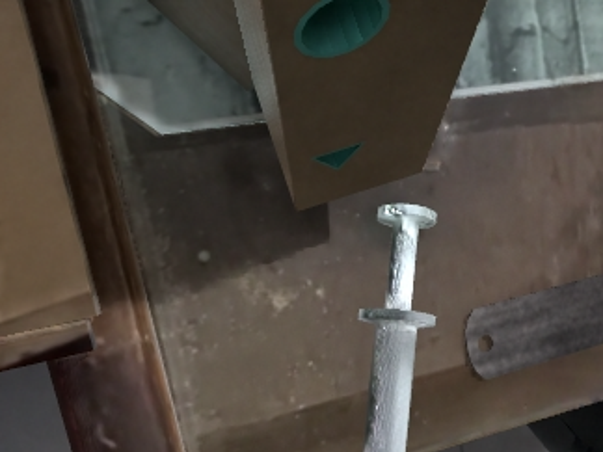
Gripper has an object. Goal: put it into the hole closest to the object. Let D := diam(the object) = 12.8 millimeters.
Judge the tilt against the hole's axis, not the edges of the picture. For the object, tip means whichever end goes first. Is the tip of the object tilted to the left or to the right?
The tip is tilted to the right.
